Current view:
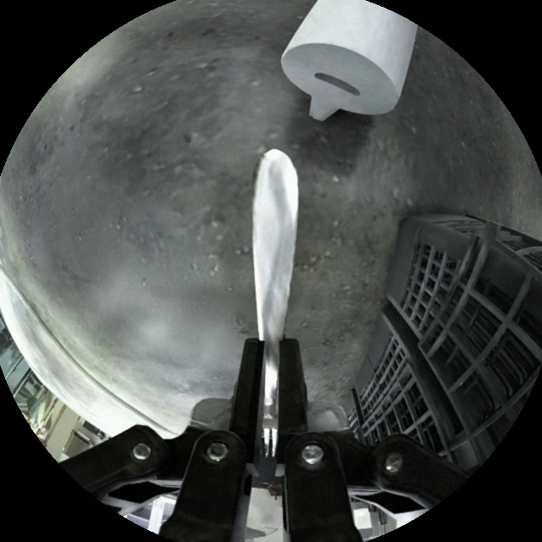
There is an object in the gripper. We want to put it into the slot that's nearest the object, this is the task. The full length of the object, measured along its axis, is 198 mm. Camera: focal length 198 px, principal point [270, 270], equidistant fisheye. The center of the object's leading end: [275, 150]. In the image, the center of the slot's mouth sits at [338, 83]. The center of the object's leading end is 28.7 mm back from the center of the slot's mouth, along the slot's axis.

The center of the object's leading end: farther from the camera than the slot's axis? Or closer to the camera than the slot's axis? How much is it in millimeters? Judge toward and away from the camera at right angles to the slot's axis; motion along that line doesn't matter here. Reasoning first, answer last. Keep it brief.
Leading end at [275, 150], slot at [338, 83]
Gap along the axis ≈ 28.7 mm
Pushed straight in, it lands at [312, 67]
Its miss has a component of 4.6 px closer to the camera
Scale that way ≈ 1.72 px/mm
Offset = 4.6 / 1.72 = 2.7 mm
Final answer: 2.7 mm closer
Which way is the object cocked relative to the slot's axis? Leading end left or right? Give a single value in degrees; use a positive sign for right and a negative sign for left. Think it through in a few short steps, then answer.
Leading end at [275, 150]
50 mm back along its center line: [272, 314]
If it were straight, that would be at [221, 305]
The difference has a component of 51.3 px right
At about 2.99 px/mm, that's 51.3 / 2.99 = 17.2 mm
Its back end leans asin(17.2 / 50) = 20° that way, so its leading end points left
Final answer: -20
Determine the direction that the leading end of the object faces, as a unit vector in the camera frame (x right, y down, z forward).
[0.01, -0.90, -0.43]
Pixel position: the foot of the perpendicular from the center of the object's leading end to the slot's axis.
[304, 163]
